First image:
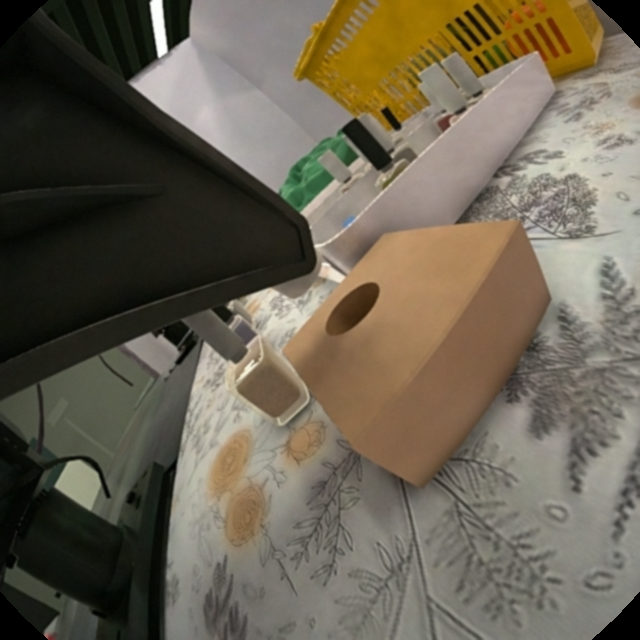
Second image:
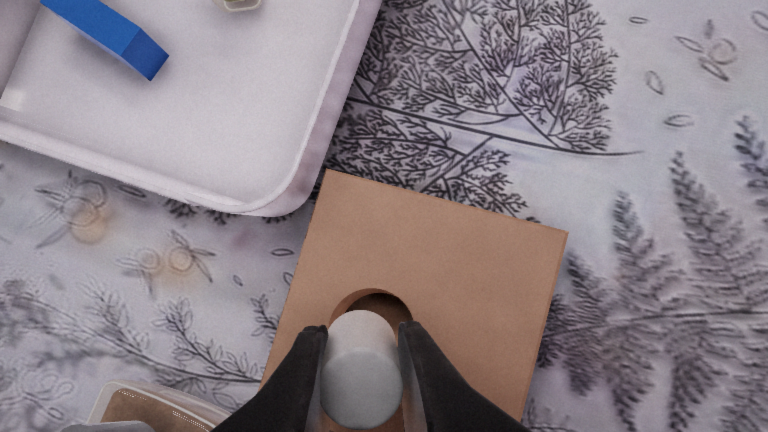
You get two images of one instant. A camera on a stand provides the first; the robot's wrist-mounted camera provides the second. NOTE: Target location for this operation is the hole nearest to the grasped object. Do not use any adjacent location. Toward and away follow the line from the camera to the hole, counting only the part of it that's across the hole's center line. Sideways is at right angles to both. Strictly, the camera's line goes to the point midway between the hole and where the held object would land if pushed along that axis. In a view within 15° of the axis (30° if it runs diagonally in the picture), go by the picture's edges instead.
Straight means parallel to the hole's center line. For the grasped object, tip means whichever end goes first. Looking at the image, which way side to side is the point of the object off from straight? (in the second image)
Left
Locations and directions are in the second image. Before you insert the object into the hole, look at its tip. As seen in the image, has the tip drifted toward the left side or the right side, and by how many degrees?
The left side, 8 degrees
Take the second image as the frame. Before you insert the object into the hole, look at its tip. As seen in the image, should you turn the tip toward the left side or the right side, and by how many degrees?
The right side, 8 degrees
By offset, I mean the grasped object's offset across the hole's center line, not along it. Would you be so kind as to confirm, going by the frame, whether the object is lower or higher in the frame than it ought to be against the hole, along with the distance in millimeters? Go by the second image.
Lower, 2.9 mm
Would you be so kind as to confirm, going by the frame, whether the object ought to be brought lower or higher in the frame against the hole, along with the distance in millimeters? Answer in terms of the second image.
Higher, 2.9 mm
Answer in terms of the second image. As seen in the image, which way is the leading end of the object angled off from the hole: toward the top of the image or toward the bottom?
top
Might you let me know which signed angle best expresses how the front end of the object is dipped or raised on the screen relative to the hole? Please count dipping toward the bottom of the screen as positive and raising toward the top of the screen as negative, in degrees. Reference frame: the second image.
-16°
